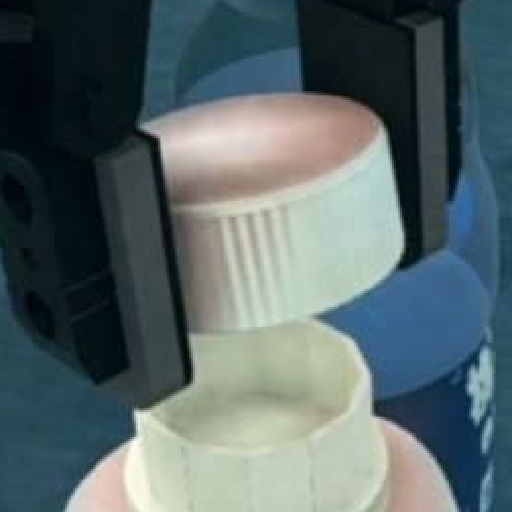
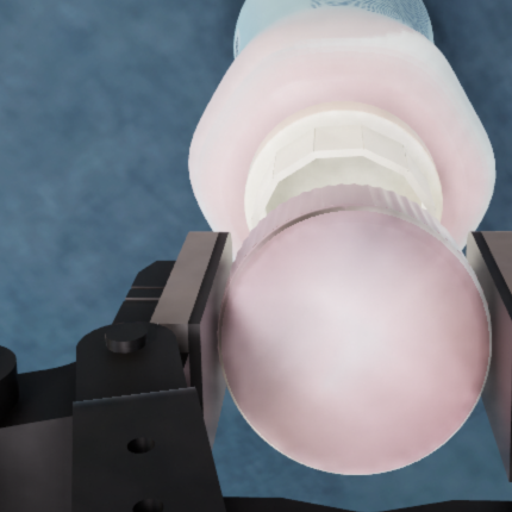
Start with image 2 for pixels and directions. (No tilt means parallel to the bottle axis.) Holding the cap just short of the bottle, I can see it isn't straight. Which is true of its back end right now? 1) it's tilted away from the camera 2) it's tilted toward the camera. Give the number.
2
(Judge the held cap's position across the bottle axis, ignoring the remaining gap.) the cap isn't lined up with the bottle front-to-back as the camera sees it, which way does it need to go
forward, toward the camera
